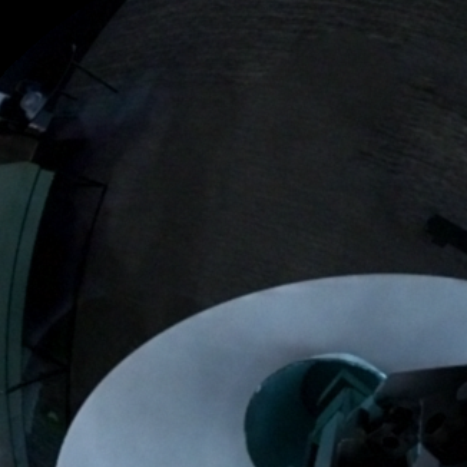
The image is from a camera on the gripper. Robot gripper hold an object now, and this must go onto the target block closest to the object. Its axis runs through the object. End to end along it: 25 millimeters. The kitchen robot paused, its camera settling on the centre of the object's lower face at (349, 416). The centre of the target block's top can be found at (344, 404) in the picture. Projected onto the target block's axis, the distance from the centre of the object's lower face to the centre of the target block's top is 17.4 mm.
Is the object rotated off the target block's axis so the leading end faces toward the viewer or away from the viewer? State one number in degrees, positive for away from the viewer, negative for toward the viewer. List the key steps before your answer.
If it were straight, the object would be seen about 20° from end-on
It's seen about 25° from end-on
Its back end leans 25 - 20 = 5° away from the viewer, so its leading end points toward the viewer
Answer: -5
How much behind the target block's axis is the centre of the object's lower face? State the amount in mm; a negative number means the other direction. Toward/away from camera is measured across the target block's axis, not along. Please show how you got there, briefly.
Leading end at (349, 416), target block at (344, 404)
Gap along the axis ≈ 17.4 mm
Pushed straight on, it lands at (350, 406)
Its miss has a component of 0.7 px away from the viewer
Scale that way ≈ 1.57 px/mm
Offset = 0.7 / 1.57 = 0.4 mm
Answer: 0.4
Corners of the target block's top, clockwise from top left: (341, 375), (374, 402), (347, 432), (315, 407)
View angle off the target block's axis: 18°
